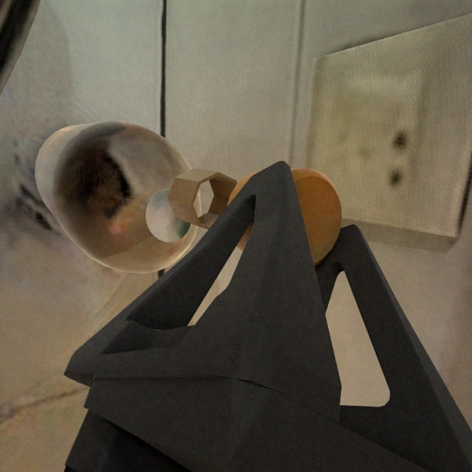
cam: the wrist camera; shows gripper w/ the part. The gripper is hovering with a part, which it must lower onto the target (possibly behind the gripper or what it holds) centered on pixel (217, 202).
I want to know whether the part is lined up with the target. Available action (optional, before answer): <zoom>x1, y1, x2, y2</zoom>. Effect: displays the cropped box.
<zoom>160, 120, 360, 320</zoom>
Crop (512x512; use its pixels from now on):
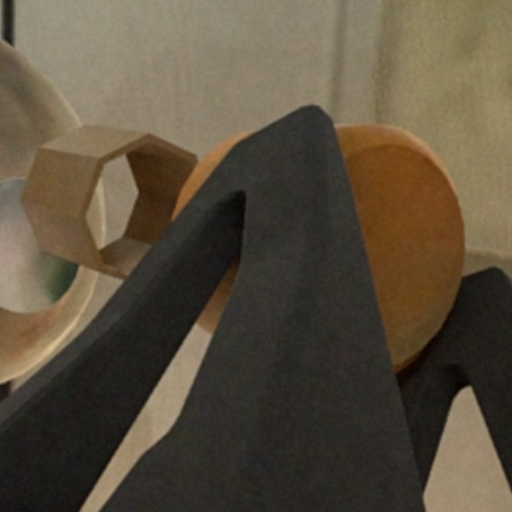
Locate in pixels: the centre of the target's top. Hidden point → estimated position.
(148, 212)
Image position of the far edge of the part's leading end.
(348, 262)
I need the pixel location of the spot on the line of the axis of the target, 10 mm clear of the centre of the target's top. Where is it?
(177, 219)
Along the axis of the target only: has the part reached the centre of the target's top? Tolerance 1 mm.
no
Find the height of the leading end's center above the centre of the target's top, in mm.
34.4 mm
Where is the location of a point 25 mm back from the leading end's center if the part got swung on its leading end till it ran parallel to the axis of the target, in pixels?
(381, 271)
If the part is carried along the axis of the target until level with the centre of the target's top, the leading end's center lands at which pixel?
(149, 211)
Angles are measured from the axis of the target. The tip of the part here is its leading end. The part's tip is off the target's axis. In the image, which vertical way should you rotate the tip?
Up
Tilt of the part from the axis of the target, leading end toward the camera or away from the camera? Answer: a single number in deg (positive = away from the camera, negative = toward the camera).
+4.5
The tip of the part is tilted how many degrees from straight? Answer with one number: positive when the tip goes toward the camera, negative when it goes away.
-4.5°
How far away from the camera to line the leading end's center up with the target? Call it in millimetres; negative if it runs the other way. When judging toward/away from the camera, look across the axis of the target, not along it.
-0.3
